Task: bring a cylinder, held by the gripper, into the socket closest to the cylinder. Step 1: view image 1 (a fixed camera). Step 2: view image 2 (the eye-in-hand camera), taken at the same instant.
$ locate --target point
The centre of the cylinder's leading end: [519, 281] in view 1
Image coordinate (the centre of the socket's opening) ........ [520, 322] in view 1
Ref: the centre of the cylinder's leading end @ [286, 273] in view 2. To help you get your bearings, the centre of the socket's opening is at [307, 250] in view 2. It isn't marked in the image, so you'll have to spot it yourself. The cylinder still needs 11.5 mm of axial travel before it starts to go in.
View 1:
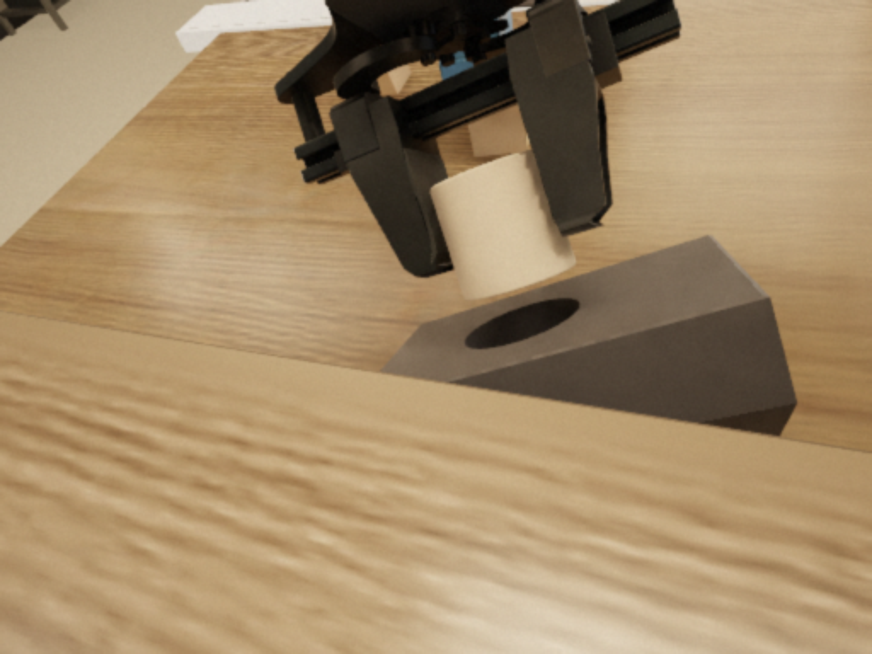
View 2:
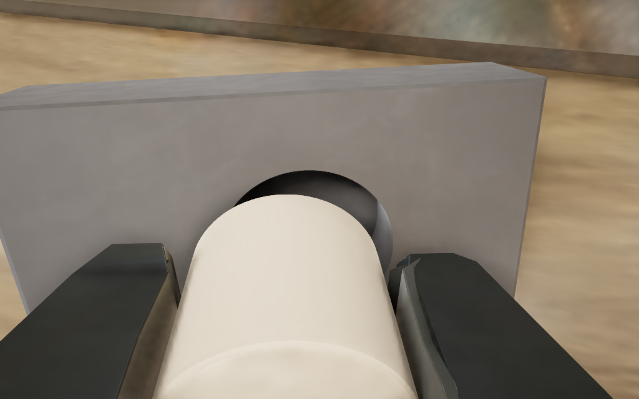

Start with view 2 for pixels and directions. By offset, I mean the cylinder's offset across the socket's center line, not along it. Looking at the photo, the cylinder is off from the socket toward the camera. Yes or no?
Yes
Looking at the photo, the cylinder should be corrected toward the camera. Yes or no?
No
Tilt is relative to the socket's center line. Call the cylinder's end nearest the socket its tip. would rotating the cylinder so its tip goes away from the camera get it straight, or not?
yes
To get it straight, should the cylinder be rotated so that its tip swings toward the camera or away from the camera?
Away from the camera
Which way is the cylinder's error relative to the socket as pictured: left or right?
Left
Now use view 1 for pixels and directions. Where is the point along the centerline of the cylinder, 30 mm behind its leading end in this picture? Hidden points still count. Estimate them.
[484, 170]
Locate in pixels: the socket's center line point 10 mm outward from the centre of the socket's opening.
[508, 288]
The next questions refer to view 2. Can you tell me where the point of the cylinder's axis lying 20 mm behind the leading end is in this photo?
[286, 369]
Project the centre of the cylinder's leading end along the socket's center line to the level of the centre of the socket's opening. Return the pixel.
[285, 240]
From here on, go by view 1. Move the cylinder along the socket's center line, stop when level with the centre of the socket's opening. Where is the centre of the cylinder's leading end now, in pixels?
[533, 321]
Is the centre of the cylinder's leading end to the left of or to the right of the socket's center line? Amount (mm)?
right, 3.4 mm
